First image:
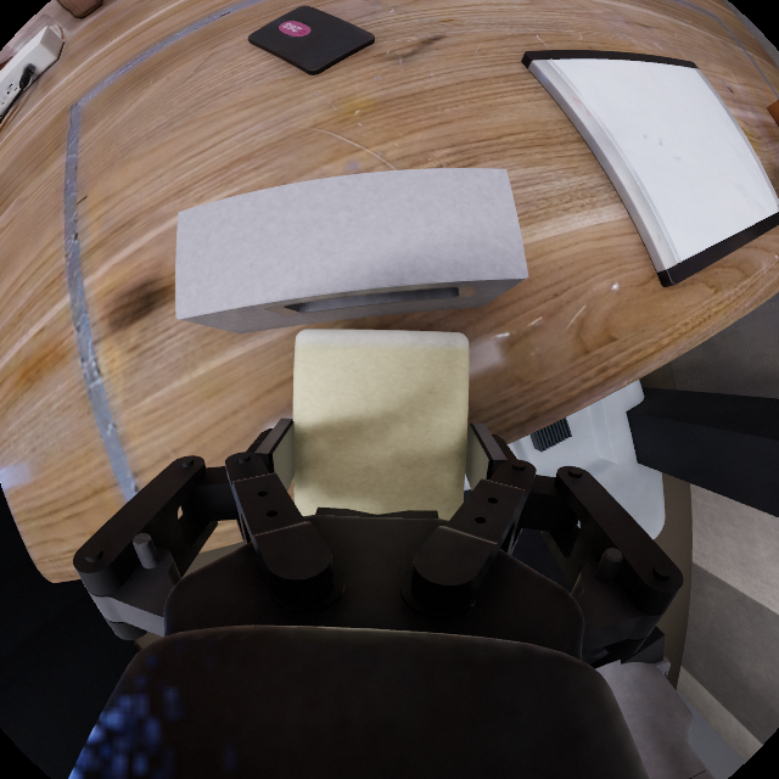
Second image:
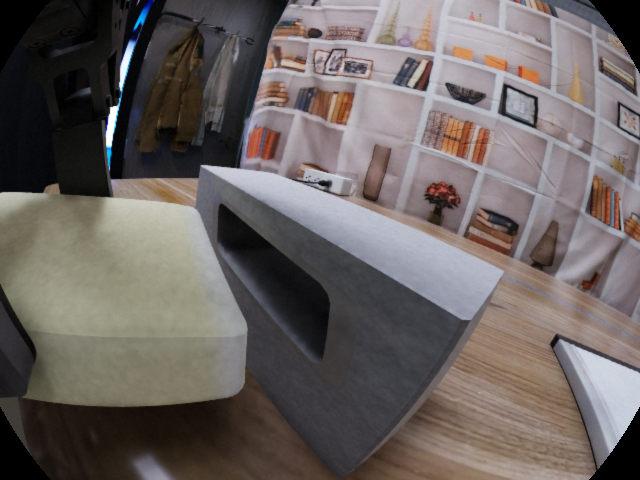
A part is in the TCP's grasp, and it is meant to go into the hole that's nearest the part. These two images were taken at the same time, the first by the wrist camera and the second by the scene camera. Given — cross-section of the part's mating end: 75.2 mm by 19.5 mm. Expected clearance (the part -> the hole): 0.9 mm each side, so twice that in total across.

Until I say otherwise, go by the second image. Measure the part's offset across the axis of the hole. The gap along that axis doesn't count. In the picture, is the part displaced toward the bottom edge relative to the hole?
Yes
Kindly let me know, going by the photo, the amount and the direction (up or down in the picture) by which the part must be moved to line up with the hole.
Up, 1.1 mm
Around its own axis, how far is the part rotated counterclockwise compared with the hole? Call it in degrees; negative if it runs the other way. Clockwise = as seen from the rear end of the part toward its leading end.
0
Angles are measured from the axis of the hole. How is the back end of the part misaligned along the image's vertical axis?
Tilted up
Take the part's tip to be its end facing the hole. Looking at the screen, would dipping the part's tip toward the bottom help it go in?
No
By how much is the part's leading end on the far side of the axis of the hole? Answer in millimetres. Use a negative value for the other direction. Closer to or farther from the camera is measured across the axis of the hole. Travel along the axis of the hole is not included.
-3.0
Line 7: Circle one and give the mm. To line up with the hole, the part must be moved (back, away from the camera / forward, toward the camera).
Back, away from the camera, 3.0 mm
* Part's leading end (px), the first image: x=385, y=331
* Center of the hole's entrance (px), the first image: x=375, y=299
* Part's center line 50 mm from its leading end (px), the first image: x=382, y=449
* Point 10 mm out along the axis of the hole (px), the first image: x=377, y=321
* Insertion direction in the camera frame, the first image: [-0.10, -0.99, -0.05]
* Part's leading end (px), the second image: x=212, y=270
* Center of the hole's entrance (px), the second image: x=252, y=262
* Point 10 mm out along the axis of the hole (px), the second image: x=223, y=265
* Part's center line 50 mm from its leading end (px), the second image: x=48, y=257
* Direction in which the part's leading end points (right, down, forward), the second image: [0.80, 0.08, 0.60]
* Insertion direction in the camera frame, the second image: [0.74, -0.03, 0.67]
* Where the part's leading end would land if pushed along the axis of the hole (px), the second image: x=256, y=265
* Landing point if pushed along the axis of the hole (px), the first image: x=382, y=298
